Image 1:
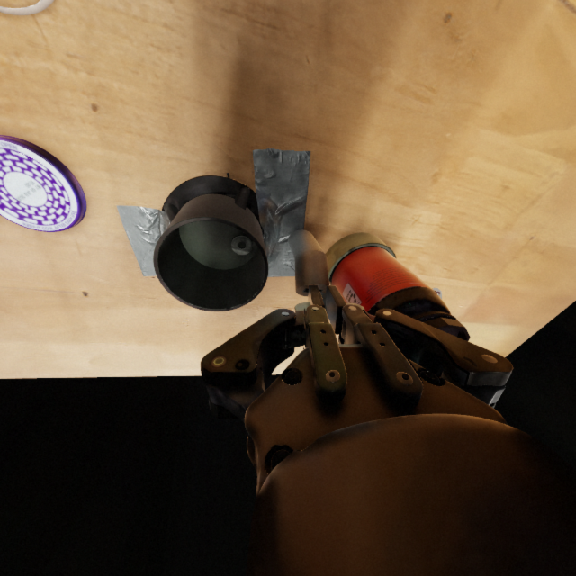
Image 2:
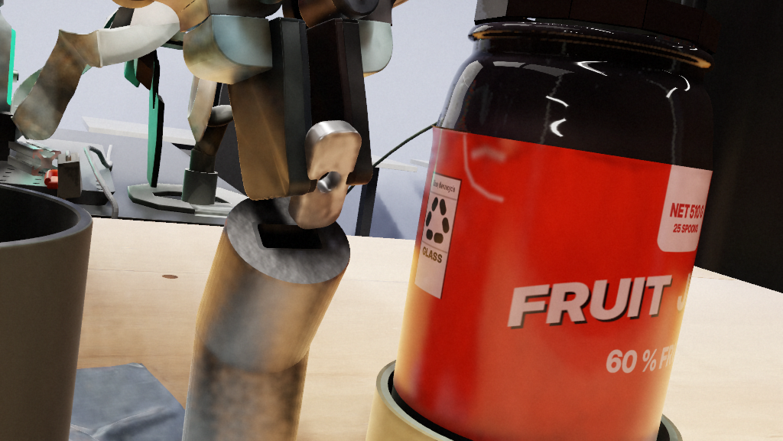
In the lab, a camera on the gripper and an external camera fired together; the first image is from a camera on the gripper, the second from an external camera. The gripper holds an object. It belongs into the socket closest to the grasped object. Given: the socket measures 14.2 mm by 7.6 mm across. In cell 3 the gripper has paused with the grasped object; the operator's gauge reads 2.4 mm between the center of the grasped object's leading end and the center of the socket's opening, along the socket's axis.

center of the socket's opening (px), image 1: (312, 290)
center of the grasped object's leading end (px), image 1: (319, 292)
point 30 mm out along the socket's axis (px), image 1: (314, 325)
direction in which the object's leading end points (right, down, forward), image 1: [0.00, -0.87, 0.50]
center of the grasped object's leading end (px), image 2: (311, 222)
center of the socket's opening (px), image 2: (290, 236)
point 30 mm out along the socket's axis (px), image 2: (331, 130)
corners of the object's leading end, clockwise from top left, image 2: (287, 218), (324, 213), (335, 226), (297, 232)
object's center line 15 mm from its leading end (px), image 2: (326, 167)
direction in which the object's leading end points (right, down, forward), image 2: [-0.28, 0.80, 0.53]
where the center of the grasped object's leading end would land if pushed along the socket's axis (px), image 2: (308, 230)
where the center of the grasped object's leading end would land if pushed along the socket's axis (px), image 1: (319, 290)
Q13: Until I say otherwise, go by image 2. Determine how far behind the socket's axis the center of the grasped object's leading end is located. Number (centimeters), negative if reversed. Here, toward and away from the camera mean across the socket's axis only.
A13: 0.4
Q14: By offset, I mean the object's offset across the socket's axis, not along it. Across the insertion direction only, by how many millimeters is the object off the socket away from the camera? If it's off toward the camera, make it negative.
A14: +4 mm
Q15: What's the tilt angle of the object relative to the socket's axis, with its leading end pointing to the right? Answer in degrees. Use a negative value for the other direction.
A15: 6
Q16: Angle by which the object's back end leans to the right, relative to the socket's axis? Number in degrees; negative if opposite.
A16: -6
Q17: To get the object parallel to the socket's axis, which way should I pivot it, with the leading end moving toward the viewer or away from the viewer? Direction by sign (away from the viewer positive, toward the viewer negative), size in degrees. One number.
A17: 5
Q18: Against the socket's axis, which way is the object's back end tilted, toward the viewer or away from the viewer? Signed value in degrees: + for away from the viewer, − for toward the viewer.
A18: 5
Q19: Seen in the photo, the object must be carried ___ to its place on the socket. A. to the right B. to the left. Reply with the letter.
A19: B
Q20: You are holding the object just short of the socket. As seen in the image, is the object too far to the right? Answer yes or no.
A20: Yes
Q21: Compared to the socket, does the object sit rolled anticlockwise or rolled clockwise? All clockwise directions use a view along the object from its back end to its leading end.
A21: anticlockwise
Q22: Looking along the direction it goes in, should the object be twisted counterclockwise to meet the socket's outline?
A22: No.
